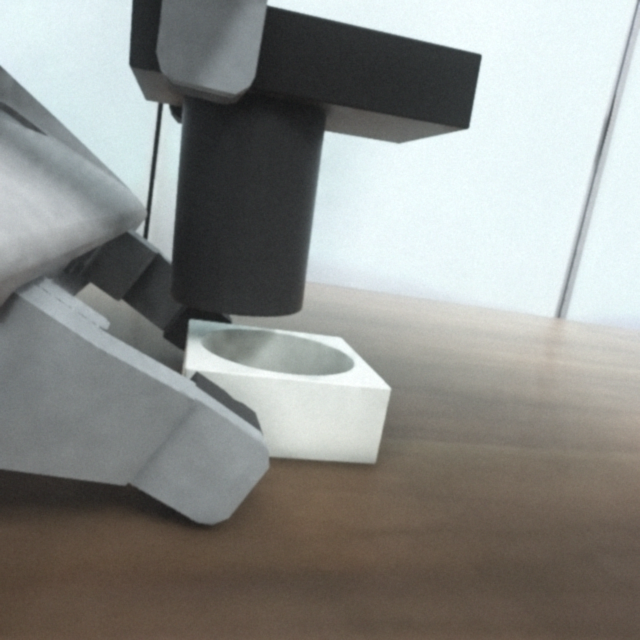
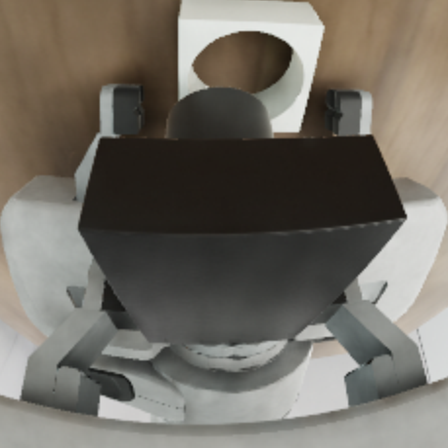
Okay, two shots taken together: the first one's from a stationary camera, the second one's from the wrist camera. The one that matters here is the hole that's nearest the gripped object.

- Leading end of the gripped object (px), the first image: (237, 301)
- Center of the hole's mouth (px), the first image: (278, 349)
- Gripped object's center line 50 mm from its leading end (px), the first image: (256, 110)
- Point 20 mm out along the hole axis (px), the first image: (291, 275)
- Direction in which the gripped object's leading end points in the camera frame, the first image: [-0.13, 0.97, 0.20]
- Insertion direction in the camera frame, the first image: [-0.17, 0.97, 0.19]
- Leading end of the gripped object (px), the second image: (218, 126)
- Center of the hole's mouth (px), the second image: (246, 82)
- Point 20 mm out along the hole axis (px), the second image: (252, 120)
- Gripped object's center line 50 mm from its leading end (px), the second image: (225, 260)
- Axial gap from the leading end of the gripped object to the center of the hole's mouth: 1.0 cm
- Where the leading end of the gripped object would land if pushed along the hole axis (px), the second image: (217, 108)
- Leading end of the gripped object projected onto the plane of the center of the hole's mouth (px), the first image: (231, 335)
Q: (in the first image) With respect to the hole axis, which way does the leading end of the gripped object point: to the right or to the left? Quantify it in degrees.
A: Right, 3°
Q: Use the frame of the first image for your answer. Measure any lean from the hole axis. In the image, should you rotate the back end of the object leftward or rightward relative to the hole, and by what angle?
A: Rightward, 3°
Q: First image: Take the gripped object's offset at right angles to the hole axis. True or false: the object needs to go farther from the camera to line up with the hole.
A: False
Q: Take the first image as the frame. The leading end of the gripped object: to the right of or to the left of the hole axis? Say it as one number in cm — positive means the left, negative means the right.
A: +1.3
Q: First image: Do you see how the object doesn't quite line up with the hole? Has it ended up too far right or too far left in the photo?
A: It's ended up too far left.
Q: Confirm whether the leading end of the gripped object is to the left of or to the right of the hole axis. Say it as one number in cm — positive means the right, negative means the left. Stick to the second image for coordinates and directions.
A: -1.1
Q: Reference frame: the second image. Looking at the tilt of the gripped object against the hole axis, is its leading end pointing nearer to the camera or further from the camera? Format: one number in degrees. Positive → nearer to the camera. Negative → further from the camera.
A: +3
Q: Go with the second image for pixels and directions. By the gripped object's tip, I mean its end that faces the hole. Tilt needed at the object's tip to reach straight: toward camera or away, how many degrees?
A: Away, 3°
